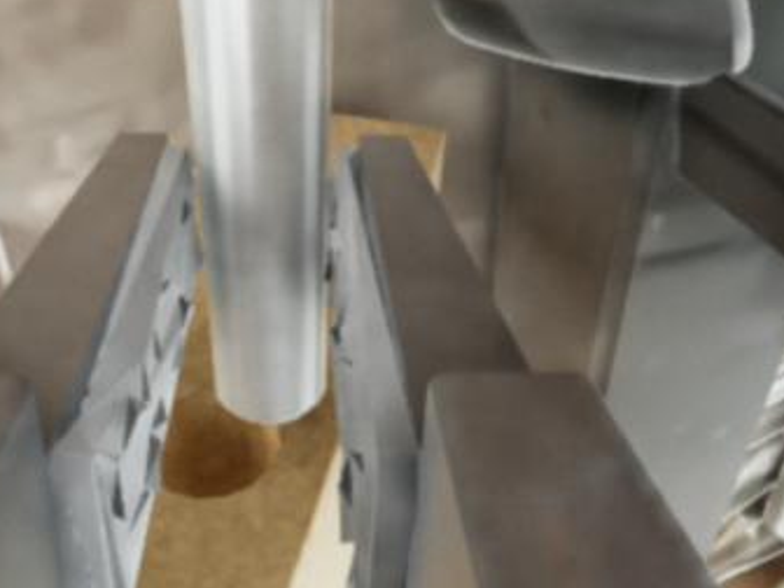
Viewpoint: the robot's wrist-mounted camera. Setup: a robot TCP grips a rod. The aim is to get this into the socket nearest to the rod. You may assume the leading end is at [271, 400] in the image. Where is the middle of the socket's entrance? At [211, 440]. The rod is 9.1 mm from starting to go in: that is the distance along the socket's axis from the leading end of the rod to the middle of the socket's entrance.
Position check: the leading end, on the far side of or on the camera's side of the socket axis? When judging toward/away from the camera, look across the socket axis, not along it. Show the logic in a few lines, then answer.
Leading end at [271, 400], socket at [211, 440]
Gap along the axis ≈ 9.1 mm
Pushed straight in, it lands at [272, 459]
Its miss has a component of 24.0 px towards the camera
Scale that way ≈ 7.24 px/mm
Offset = 24.0 / 7.24 = 3.3 mm
Answer: camera's side

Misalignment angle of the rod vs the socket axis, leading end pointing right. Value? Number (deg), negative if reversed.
0

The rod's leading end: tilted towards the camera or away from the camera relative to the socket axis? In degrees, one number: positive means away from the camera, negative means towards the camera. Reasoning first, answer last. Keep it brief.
If it were straight, the rod would be seen about 43° from end-on
It's seen about 57° from end-on
Its rear end leans 57 - 43 = 14° away from the camera, so its leading end points towards the camera
Answer: -14

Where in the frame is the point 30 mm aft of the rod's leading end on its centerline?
[261, 115]

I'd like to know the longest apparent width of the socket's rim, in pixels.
137 px

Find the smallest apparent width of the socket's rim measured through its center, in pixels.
106 px

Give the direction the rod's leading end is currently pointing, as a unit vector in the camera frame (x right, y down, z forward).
[0.01, 0.95, 0.32]

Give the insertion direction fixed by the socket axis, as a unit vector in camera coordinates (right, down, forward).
[-0.02, 0.85, 0.53]

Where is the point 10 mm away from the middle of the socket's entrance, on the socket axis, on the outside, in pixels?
[206, 375]

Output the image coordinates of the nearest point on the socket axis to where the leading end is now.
[206, 381]

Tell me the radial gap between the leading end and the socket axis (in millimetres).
7.4 mm
